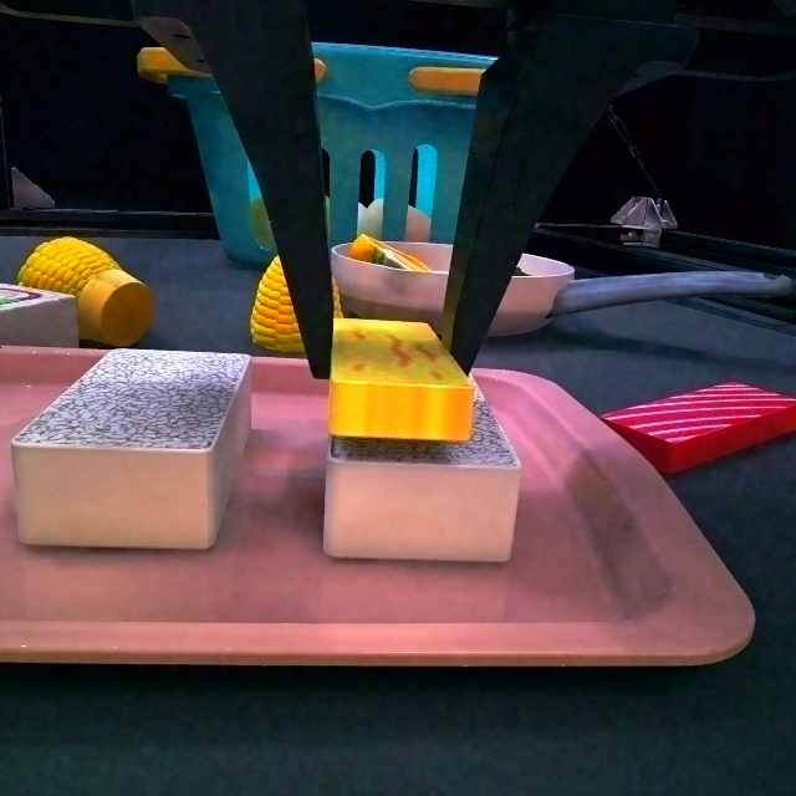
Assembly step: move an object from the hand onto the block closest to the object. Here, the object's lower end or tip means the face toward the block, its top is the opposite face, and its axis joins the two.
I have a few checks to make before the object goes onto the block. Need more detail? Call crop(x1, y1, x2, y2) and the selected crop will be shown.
crop(230, 130, 700, 600)
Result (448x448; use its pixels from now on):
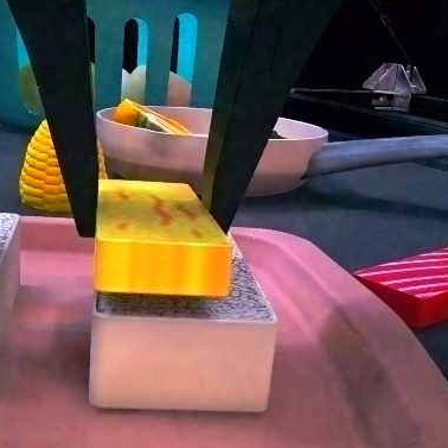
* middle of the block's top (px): [174, 259]
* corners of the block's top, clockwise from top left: [99, 217], [230, 223], [282, 320], [90, 313]
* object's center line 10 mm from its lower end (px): [152, 207]
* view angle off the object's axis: 77 degrees
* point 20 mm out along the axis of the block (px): [180, 177]
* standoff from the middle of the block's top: 3.1 mm
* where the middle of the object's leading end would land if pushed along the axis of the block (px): [148, 261]

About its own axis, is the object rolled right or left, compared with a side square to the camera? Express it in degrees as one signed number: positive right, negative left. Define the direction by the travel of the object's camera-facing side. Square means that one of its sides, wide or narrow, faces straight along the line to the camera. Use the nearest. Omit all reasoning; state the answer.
5

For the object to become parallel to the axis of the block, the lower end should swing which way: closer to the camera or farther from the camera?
farther

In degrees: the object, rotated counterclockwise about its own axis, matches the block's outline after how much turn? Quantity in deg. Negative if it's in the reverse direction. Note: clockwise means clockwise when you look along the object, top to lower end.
-1

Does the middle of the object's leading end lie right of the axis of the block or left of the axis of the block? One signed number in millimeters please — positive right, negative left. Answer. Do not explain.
-6.0
